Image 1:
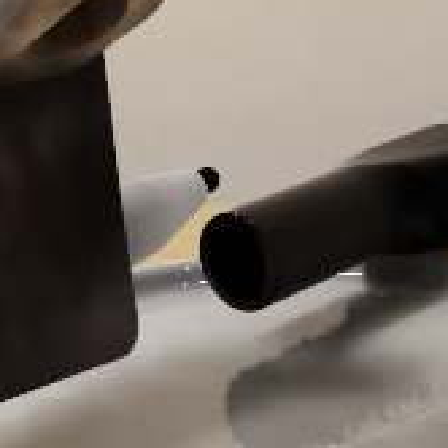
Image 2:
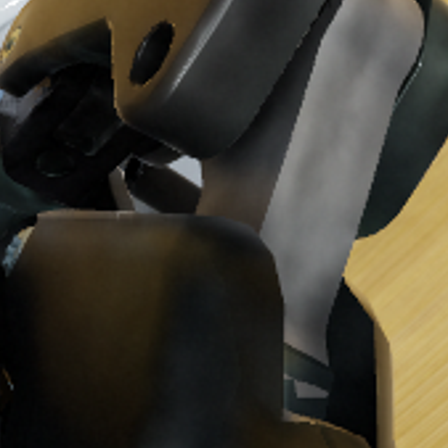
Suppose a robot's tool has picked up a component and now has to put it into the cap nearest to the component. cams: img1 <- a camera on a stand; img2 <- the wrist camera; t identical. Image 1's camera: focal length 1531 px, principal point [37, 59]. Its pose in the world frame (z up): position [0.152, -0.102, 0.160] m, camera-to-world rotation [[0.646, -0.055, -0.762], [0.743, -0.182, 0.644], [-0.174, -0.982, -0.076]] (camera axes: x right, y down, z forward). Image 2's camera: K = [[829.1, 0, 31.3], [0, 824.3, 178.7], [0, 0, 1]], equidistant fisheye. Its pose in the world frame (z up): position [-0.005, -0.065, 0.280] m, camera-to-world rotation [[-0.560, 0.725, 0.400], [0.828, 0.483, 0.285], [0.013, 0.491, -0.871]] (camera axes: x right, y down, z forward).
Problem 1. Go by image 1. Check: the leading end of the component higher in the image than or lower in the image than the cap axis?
higher
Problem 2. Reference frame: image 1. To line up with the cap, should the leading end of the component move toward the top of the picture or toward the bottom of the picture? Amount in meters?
down, 0.008 m
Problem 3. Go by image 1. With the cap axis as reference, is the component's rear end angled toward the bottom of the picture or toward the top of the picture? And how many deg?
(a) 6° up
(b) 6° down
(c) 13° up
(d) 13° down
b
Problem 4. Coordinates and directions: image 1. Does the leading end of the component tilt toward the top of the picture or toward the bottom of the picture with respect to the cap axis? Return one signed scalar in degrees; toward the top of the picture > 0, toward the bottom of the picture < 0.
6
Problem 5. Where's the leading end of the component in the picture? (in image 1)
[219, 173]
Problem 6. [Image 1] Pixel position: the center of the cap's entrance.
[235, 263]
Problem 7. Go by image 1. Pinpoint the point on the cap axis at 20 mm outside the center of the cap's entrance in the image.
[83, 327]
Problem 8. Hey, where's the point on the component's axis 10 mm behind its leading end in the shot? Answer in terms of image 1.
[152, 209]
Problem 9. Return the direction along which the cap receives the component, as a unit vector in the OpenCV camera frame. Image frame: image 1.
[0.74, -0.19, 0.64]
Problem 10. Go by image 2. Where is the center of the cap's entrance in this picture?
[131, 169]
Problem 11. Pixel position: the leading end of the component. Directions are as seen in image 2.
[136, 189]
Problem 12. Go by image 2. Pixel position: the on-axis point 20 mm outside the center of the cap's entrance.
[54, 122]
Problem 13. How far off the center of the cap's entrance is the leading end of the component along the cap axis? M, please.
0.000 m
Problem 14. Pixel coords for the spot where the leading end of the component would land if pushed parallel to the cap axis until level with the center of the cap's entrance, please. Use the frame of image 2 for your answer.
[136, 189]
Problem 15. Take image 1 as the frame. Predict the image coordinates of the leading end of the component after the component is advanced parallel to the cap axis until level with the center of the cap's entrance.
[219, 173]
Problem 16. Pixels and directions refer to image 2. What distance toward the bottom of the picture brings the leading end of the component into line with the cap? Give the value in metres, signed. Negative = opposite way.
-0.003
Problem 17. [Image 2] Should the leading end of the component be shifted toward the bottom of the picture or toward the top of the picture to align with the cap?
up
